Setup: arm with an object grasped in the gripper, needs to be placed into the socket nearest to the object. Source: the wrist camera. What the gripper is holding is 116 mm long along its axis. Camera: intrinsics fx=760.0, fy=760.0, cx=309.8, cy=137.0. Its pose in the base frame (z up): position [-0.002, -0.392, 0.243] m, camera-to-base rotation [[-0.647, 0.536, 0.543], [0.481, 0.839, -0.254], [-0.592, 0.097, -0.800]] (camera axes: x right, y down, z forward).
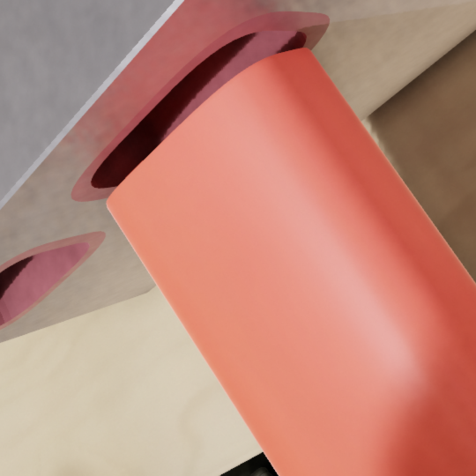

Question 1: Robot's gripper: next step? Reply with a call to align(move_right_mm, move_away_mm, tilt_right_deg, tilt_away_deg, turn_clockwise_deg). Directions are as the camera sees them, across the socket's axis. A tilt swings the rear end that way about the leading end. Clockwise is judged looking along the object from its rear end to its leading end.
align(0.0, -0.1, -5, -6, 0)
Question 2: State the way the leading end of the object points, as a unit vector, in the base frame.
[0.00, -0.99, 0.14]
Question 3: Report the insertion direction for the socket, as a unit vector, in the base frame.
[0.00, -1.00, 0.00]
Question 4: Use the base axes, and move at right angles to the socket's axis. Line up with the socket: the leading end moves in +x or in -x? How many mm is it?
-x, 0.1 mm
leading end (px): (202, 130)
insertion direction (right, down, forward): [-0.48, -0.84, 0.25]
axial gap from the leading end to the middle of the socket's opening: 2.6 mm
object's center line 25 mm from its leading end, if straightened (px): (283, 281)
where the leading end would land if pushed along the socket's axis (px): (194, 115)
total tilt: 8 degrees
